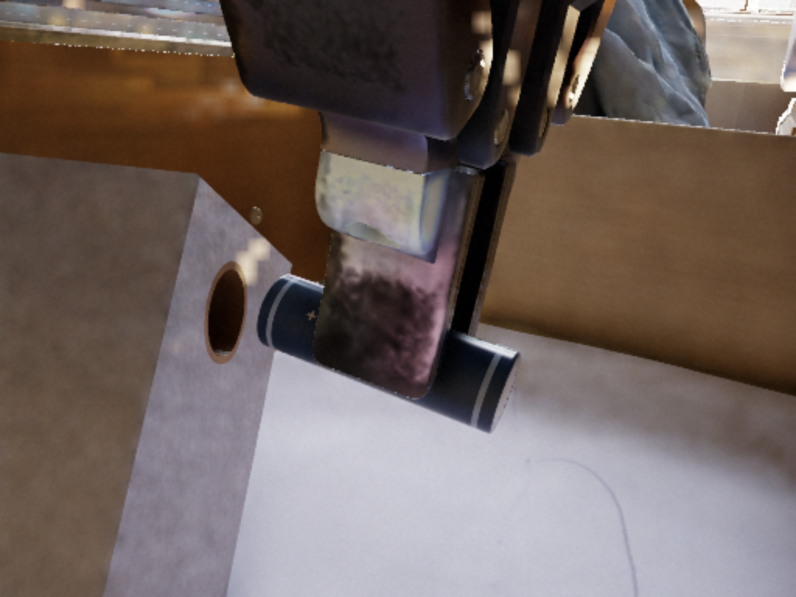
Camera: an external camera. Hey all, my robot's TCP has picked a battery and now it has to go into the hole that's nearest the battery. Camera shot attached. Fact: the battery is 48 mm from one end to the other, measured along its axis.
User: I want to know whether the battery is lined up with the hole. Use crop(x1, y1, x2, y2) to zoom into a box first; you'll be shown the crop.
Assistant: crop(10, 20, 440, 450)
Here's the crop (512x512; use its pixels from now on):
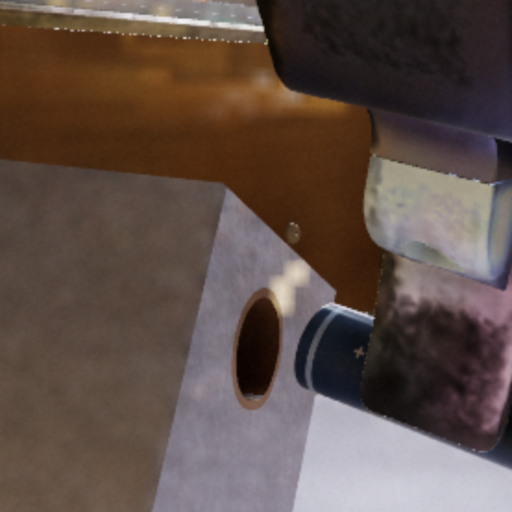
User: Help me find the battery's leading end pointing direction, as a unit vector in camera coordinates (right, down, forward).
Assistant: [-0.90, -0.31, 0.32]
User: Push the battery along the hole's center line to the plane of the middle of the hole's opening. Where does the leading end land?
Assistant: (260, 336)
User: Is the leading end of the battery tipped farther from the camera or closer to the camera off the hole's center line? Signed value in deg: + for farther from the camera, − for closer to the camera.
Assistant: 9
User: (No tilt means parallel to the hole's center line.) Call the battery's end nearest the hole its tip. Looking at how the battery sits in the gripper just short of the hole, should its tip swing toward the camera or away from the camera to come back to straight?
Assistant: Its tip should swing 9° toward the camera.
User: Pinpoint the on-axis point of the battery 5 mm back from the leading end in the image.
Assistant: (339, 353)
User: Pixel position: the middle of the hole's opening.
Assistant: (259, 350)
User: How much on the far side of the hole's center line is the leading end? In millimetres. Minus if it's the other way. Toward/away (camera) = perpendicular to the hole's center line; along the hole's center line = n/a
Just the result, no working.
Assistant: -0.5
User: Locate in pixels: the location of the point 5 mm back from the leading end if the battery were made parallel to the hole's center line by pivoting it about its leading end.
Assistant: (342, 348)
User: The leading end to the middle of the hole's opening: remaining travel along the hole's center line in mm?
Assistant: 9.2 mm
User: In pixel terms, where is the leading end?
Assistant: (313, 344)
